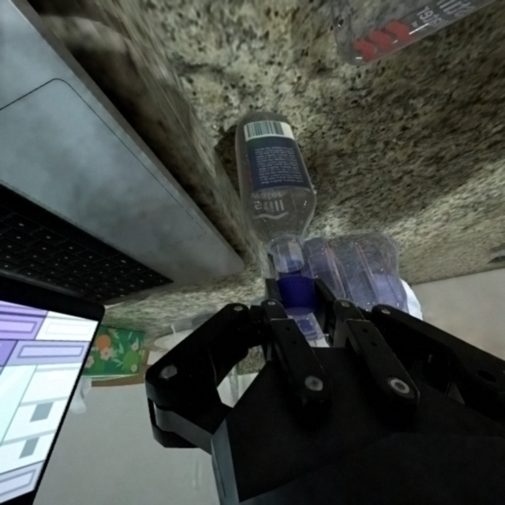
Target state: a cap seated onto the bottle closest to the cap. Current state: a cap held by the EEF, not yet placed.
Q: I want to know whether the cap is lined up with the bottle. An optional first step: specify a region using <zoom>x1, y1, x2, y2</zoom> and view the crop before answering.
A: <zoom>240, 240, 340, 340</zoom>
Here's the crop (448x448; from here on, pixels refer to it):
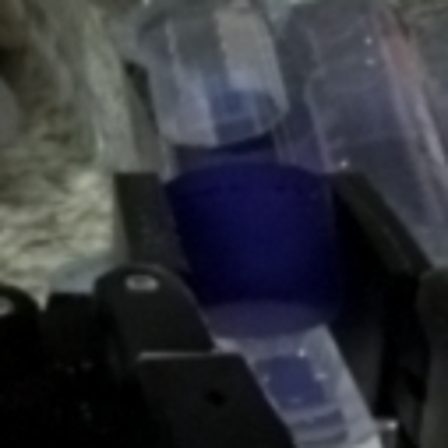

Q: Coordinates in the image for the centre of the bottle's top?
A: [223, 118]

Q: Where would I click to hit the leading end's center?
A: [240, 197]

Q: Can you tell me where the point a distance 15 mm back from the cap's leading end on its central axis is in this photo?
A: [248, 286]

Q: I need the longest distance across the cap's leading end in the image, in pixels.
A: 179 px

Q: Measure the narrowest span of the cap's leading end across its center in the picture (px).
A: 66 px

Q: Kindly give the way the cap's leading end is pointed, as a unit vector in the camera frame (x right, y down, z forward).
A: [0.00, -0.86, 0.50]

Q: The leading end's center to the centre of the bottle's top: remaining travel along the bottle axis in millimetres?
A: 17 mm

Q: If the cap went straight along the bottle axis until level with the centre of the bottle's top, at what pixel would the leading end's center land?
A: [220, 106]

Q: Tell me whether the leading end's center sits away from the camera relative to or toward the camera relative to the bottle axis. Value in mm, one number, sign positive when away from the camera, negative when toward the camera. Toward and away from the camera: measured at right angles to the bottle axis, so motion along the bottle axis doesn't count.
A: -5

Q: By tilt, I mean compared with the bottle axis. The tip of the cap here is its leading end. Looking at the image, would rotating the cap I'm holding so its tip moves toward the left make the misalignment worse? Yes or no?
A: No
